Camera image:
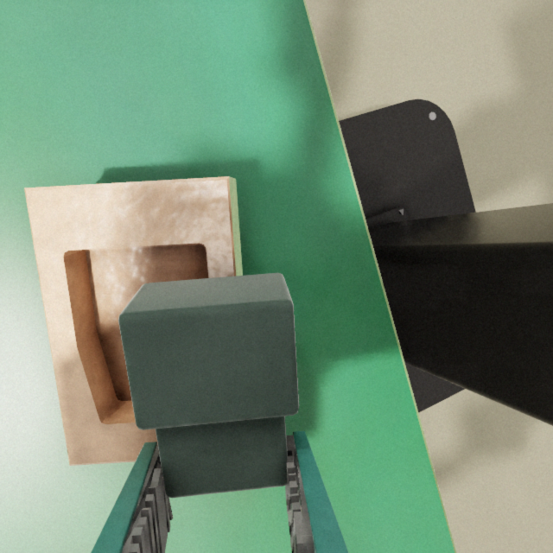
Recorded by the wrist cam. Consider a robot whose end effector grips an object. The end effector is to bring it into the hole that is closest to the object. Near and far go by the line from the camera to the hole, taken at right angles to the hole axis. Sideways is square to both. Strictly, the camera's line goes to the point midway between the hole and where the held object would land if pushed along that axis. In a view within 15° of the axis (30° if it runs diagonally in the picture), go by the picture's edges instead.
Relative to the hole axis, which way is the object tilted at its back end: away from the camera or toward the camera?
away
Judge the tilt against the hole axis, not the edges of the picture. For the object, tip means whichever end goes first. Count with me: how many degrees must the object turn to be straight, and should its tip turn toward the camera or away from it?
2 degrees, away from the camera.
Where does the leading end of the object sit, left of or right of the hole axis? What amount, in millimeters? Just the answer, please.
right, 27.7 mm
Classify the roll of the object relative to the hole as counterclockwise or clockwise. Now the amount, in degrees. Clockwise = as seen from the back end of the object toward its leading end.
counterclockwise, 1°
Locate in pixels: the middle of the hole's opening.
(144, 337)
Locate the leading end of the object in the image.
(222, 363)
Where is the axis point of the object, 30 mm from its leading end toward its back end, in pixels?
(217, 412)
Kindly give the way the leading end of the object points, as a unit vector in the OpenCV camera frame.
[-0.07, -0.26, 0.96]
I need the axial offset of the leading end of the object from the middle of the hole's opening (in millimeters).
5.3 mm
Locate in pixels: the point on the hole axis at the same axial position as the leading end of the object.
(140, 342)
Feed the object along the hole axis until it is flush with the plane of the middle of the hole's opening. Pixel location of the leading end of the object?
(223, 357)
